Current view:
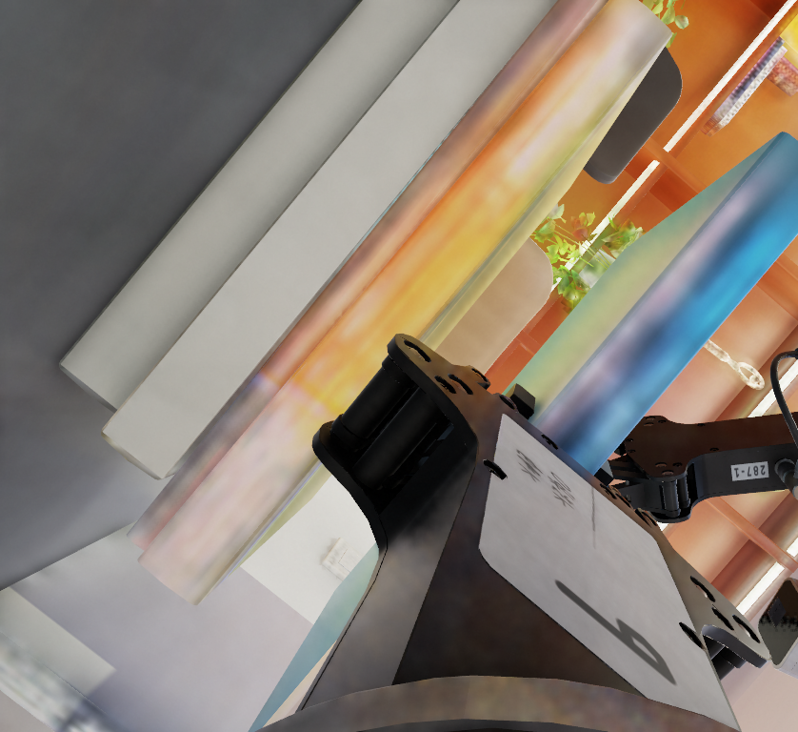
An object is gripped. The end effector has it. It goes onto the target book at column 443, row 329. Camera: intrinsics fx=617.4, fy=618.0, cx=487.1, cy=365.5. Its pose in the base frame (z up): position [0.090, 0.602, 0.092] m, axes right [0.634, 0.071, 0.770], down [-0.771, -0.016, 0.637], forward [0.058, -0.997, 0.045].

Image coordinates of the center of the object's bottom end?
[481, 440]
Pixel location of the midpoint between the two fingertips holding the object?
[543, 444]
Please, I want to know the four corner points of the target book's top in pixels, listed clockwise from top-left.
[675, 31], [570, 187], [311, 499], [194, 608]
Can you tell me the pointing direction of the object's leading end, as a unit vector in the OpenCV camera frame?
[-0.76, -0.65, -0.02]
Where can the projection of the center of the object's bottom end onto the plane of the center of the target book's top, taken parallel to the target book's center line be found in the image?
[402, 376]
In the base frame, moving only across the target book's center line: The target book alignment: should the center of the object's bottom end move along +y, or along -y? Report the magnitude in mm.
Unclear from this view: probably between 31.0 mm -y and 8.0 mm -y. A closer look or another angle would help.
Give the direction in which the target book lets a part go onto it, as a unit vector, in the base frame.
[0.00, 0.00, -1.00]
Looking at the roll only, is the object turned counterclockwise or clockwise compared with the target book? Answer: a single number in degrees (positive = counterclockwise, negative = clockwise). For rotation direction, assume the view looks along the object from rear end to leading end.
3
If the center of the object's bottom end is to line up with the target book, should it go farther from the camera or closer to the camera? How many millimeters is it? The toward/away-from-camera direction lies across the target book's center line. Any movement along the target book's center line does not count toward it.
Can't tell exactly from this view: somewhere between 0.0 mm and 25.0 mm farther. A closer look or another angle would help.
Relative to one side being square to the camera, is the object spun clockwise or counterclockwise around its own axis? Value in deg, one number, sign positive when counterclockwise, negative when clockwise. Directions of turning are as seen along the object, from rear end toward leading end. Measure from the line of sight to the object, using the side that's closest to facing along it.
5
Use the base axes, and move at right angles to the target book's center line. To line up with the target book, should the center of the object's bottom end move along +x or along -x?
+x
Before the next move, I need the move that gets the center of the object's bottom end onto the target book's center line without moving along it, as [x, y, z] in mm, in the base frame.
[24.0, -12.3, 0.0]
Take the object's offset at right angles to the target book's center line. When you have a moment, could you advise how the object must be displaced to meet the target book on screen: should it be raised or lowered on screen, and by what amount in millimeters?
Raised, 23.9 mm
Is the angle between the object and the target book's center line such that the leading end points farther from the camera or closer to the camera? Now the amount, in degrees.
1° farther
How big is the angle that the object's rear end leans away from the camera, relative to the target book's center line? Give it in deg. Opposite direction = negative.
-1
